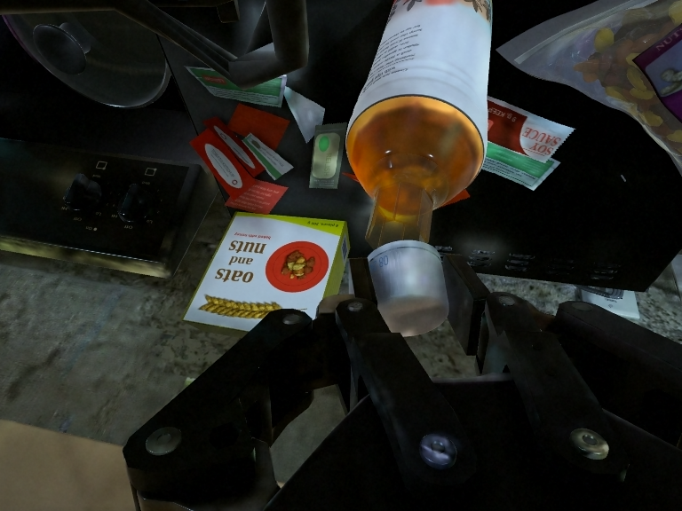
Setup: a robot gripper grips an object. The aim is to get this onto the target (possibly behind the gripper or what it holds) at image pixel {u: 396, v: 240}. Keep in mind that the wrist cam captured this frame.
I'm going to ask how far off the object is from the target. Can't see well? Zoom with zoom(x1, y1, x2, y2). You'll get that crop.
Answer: zoom(320, 160, 500, 340)
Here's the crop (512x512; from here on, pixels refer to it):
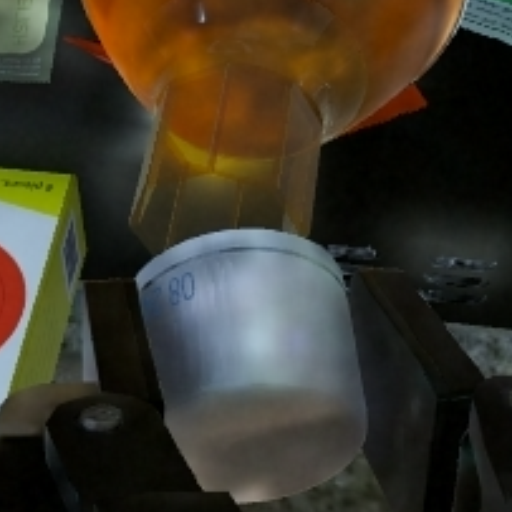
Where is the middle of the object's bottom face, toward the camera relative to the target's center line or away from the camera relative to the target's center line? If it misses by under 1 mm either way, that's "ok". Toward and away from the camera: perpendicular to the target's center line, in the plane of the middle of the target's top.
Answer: away
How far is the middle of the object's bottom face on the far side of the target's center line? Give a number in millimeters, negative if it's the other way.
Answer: 5.4
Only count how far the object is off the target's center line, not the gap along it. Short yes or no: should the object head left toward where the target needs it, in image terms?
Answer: Yes
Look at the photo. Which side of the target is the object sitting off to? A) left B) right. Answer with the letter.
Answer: B
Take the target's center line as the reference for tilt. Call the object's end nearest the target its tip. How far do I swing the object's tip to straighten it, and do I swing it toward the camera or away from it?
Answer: 2°, toward the camera
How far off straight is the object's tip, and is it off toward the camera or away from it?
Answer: 2°, away from the camera
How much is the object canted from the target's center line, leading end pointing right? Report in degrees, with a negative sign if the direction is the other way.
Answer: -12
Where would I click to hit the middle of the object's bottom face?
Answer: [233, 301]
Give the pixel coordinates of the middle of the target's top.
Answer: [216, 229]
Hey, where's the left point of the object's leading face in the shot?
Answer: [124, 302]
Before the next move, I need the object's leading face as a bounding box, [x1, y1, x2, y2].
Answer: [124, 229, 343, 363]
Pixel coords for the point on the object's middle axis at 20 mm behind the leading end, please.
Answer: [250, 421]
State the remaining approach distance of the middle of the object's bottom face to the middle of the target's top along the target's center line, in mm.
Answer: 7.9 mm
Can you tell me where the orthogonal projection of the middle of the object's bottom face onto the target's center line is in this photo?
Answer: [209, 273]
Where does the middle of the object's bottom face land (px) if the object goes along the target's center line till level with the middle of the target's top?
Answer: [240, 257]
